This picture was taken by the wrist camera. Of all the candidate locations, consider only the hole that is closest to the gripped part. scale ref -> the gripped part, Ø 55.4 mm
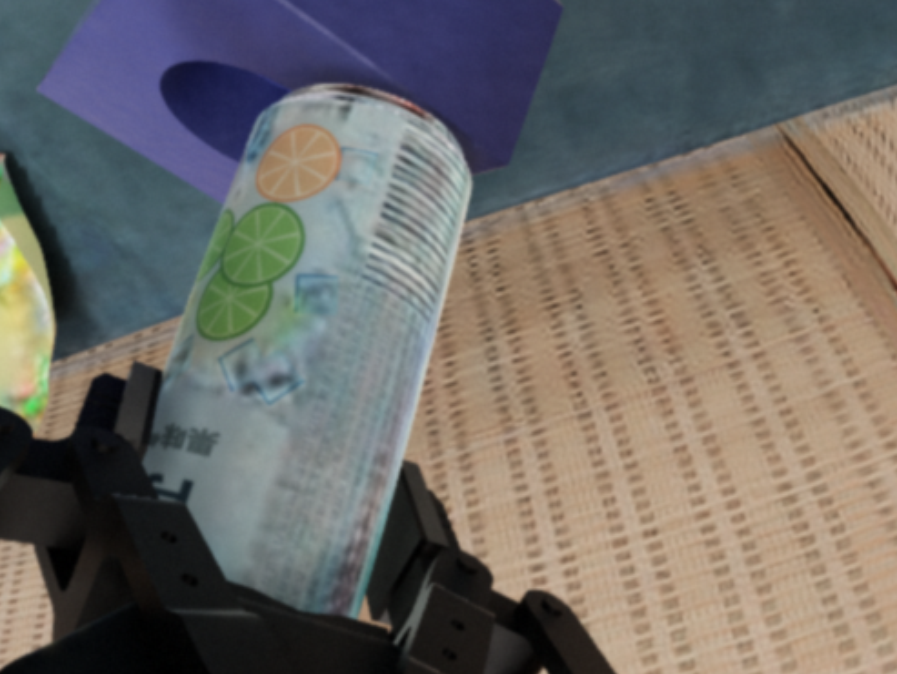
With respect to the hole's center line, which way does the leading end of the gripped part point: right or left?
left
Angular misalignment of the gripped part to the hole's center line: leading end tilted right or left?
left
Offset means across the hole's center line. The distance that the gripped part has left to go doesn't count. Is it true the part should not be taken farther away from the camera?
No
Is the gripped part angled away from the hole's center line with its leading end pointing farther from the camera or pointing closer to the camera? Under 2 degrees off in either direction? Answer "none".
farther
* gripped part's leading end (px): (366, 144)
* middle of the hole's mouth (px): (254, 126)
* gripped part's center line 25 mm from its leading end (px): (339, 231)
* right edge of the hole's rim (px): (350, 171)
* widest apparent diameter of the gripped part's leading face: 202 px
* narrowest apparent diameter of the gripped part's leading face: 105 px
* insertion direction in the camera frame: [0.39, -0.89, 0.25]
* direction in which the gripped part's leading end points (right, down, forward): [0.28, -0.90, 0.33]
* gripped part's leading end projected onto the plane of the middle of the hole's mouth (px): (372, 132)
